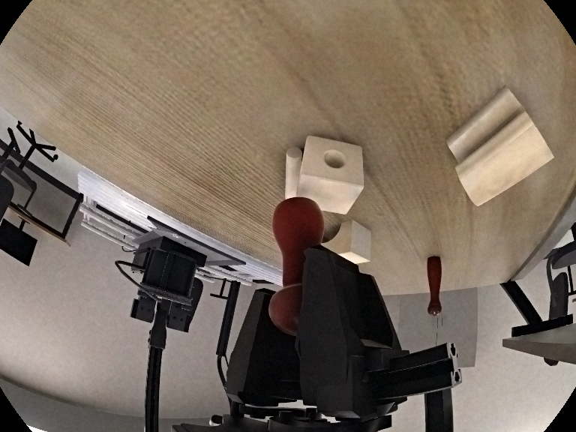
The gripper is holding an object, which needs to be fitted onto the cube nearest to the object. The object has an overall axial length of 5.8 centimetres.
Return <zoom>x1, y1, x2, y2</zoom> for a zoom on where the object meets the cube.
<zoom>200, 100, 400, 300</zoom>
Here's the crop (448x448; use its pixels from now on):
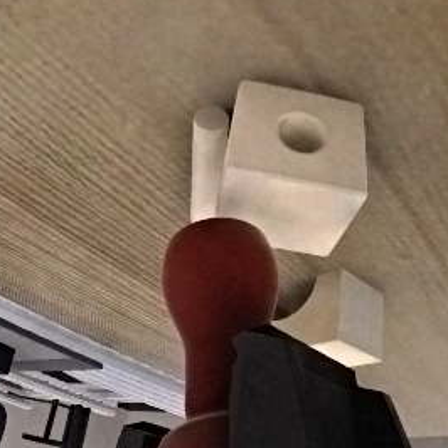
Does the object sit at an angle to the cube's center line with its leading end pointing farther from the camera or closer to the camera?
farther
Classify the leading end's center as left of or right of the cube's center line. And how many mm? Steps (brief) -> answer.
Leading end at (217, 251), cube at (283, 220)
Gap along the axis ≈ 10.1 mm
Pushed straight on, it lands at (224, 212)
Its miss has a component of 59.7 px left
Scale that way ≈ 4.42 px/mm
Offset = 59.7 / 4.42 = 13.5 mm
Answer: left, 13.5 mm
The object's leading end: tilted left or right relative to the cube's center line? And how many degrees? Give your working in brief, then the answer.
Leading end at (217, 251)
30 mm back along its center line: (228, 376)
If it were straight, that would be at (194, 385)
The difference has a component of 33.4 px right
At about 5.27 px/mm, that's 33.4 / 5.27 = 6.3 mm
Its back end leans asin(6.3 / 30) = 12° that way, so its leading end points left
Answer: left, 12°
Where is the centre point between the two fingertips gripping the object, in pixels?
(239, 400)
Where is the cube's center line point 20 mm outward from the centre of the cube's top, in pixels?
(274, 301)
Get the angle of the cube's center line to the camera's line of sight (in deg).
58°
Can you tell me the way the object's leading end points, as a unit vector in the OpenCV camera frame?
[-0.05, -0.78, 0.63]
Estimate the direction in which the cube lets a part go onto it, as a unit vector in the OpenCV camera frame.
[0.16, -0.88, 0.44]
